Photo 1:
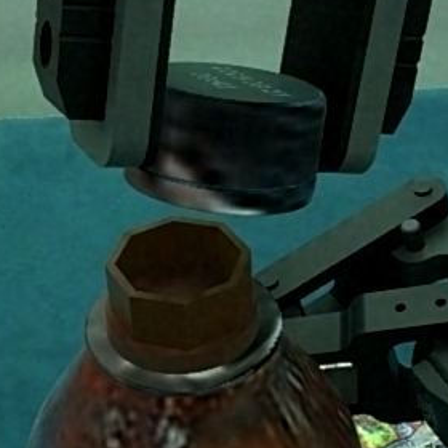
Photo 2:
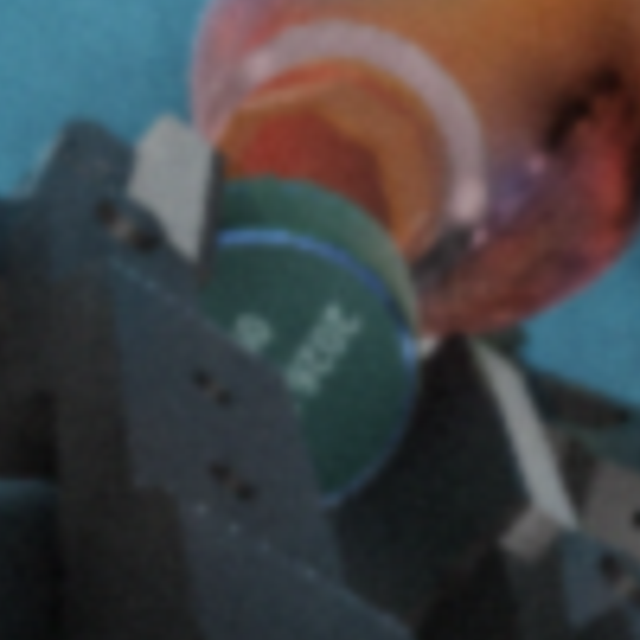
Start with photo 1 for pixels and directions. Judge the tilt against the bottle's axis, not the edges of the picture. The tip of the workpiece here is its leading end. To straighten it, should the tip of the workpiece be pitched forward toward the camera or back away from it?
The tip should be pitched back away from the camera.

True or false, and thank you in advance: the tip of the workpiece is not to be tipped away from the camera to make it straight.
False

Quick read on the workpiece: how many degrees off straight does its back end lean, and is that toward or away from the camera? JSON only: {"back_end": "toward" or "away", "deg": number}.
{"back_end": "away", "deg": 16}

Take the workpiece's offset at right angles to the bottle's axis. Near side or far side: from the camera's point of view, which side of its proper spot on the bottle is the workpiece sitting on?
Near side

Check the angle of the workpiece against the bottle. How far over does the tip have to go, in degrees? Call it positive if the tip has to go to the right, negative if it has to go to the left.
+9°

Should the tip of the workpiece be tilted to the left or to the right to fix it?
The tip should be tilted to the right.

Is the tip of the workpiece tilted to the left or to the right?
The tip is tilted to the left.

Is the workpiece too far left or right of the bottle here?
right

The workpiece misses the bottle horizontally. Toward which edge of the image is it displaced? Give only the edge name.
right
